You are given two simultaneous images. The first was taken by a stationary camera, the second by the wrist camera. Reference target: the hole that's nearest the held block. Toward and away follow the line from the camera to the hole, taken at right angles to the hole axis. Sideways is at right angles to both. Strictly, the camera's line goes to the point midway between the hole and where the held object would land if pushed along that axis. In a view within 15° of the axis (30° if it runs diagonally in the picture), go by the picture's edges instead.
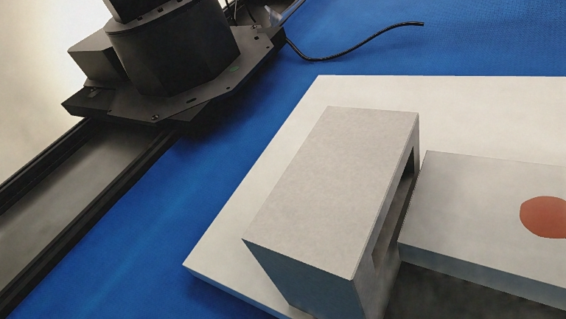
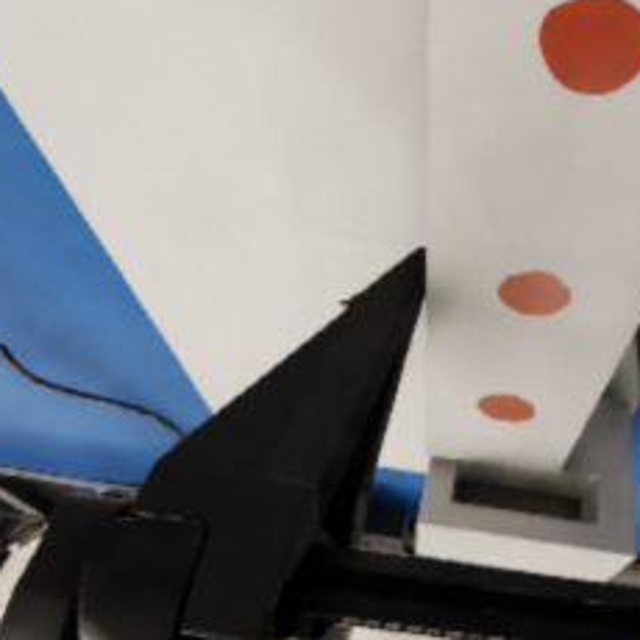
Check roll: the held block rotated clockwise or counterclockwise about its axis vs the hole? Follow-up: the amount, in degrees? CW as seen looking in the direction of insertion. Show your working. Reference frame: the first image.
Across its leading end, its midline runs from (398, 251) to (426, 160)
Matched to the hole, that would run from (398, 250) to (426, 161)
So it's rolled about 1° counterclockwise
So: Counterclockwise, 1 deg
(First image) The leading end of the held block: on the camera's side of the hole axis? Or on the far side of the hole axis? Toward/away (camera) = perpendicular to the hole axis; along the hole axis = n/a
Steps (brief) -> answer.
The first image: leading end at (413, 201), hole at (396, 207)
The second image: leading end at (493, 445), hole at (526, 488)
Let g be the gap along the axis, d the offset away from the first image's camera, and s the offset downward in the first image
s ≈ -4.2 mm
In the first image it looks 7.0 mm out along the axis: 0.98 g + 0.21 d = 7.0
In the second image it looks -19.4 mm across the axis (right is positive): -0.82 d + 0.57 s = -19.4
Solving: g = 2.7 mm, d = 20.7 mm
So: Far side
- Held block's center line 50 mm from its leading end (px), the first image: (547, 229)
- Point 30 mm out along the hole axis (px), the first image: (477, 226)
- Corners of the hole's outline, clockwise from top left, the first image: (413, 144), (414, 173), (376, 278), (371, 254)
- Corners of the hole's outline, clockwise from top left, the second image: (458, 453), (597, 476), (597, 524), (450, 501)
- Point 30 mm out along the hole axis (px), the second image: (540, 458)
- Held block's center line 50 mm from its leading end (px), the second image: (509, 385)
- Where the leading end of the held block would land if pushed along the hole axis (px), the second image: (492, 448)
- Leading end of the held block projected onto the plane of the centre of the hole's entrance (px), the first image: (407, 200)
